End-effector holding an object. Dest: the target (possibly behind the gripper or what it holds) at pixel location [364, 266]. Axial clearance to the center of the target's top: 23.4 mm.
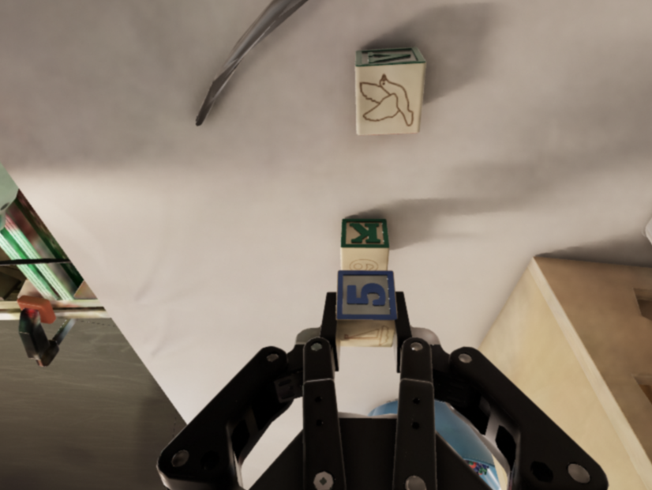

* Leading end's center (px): (364, 285)
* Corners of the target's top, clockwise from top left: (340, 247), (390, 247), (386, 283), (341, 282)
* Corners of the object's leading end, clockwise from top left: (337, 269), (393, 269), (389, 300), (339, 299)
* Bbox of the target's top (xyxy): [340, 247, 390, 283]
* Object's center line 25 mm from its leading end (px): (365, 326)
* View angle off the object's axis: 57°
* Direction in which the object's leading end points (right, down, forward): [0.04, -0.76, 0.65]
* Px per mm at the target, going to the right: 1.6
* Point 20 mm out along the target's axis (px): (364, 289)
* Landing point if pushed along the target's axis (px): (363, 257)
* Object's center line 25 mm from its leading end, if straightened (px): (365, 322)
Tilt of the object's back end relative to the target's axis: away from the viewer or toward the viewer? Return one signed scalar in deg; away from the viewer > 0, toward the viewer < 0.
10
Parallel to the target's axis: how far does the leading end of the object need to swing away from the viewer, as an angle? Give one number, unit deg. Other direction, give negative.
10
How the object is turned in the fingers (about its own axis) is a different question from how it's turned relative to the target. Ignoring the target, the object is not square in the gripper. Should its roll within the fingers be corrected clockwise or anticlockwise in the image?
Anticlockwise
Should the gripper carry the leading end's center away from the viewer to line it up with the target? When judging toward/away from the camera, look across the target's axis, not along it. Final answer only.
Yes
